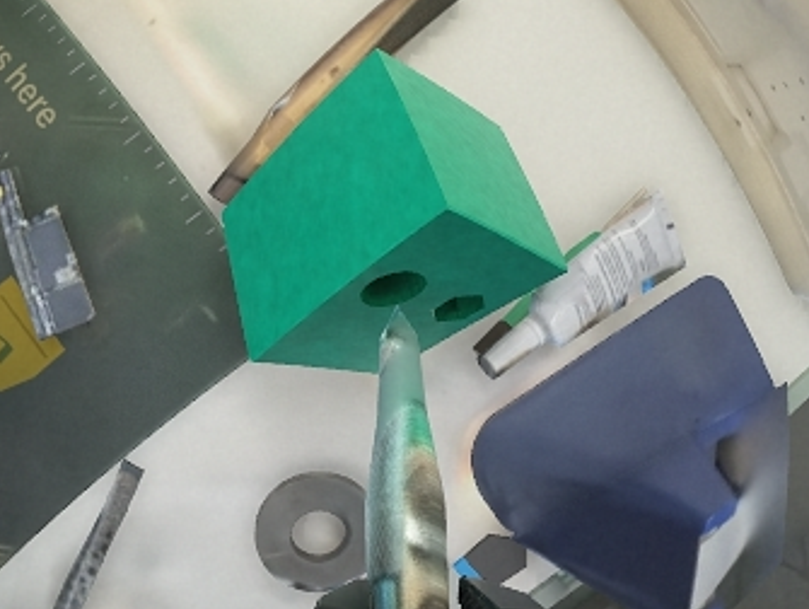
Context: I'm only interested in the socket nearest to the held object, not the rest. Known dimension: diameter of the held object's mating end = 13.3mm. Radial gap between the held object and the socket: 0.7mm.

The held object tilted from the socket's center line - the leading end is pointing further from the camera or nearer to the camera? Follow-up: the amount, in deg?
further, 10°

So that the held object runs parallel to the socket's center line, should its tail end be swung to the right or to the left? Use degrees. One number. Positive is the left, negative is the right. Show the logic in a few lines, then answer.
Leading end at (397, 305)
50 mm back along its center line: (406, 529)
If it were straight, that would be at (460, 528)
The difference has a component of 50.6 px to the left
At about 5.19 px/mm, that's 50.6 / 5.19 = 9.7 mm
Its tail end leans asin(9.7 / 50) = 11° that way, so its leading end points to the right
Answer: -11

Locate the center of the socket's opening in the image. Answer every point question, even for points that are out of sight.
(393, 290)

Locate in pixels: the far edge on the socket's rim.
(398, 304)

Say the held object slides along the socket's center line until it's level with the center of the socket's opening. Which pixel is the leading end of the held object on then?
(393, 294)
